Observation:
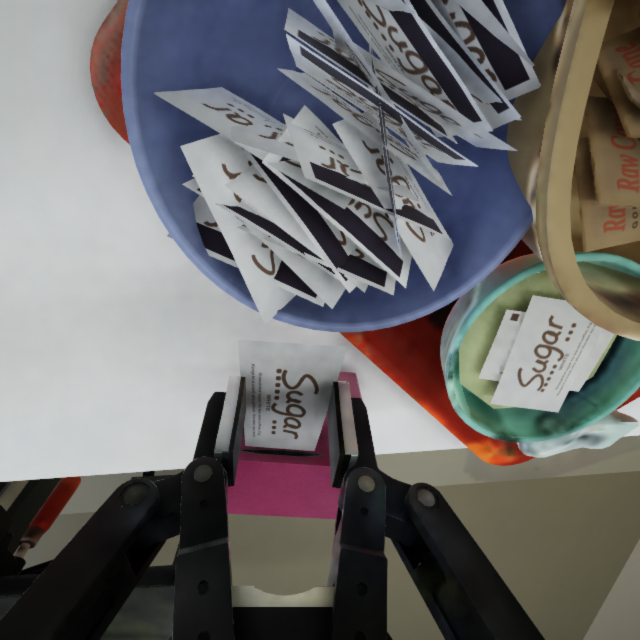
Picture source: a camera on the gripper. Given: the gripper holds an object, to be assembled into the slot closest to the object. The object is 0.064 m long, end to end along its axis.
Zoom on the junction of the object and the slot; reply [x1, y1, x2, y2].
[160, 300, 380, 520]
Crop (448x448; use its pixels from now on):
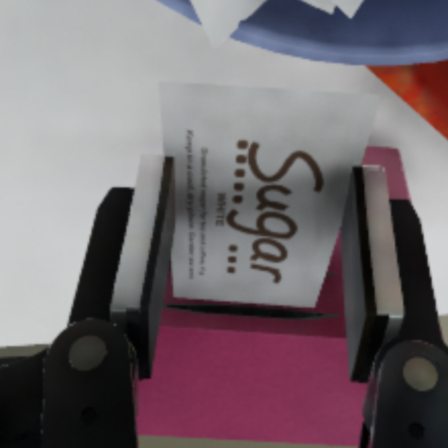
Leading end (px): [244, 302]
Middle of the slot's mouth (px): [246, 311]
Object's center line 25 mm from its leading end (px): [254, 230]
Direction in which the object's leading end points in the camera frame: [-0.15, 0.83, 0.54]
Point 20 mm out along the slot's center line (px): [253, 245]
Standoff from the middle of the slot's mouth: 2.4 mm
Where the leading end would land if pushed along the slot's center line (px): [243, 310]
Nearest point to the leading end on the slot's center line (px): [246, 303]
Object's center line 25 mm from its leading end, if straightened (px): [254, 218]

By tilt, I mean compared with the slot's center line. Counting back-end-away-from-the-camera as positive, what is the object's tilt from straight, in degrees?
-8.0 degrees

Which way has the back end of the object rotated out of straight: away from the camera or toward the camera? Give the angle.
Toward the camera, 8.0°
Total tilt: 8.0 degrees
